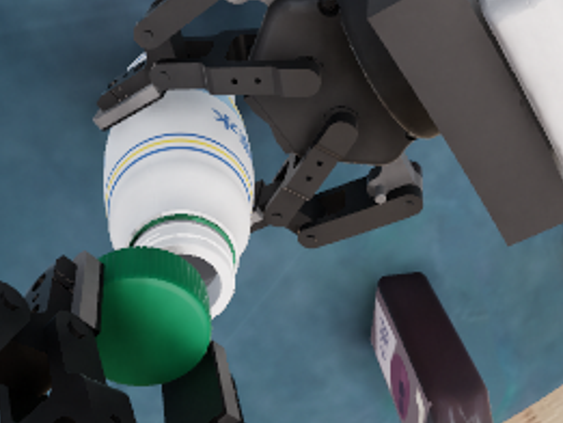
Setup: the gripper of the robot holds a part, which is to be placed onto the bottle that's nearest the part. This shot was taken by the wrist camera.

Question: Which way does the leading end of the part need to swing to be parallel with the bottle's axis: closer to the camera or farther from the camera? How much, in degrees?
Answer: 2 degrees closer
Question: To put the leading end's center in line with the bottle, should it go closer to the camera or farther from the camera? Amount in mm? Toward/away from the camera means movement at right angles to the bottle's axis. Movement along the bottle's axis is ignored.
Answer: 2.2 mm farther
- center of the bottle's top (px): (181, 287)
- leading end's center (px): (140, 303)
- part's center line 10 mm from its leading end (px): (140, 322)
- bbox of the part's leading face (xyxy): [73, 245, 208, 355]
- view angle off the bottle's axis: 35 degrees
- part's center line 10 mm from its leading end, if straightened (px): (139, 323)
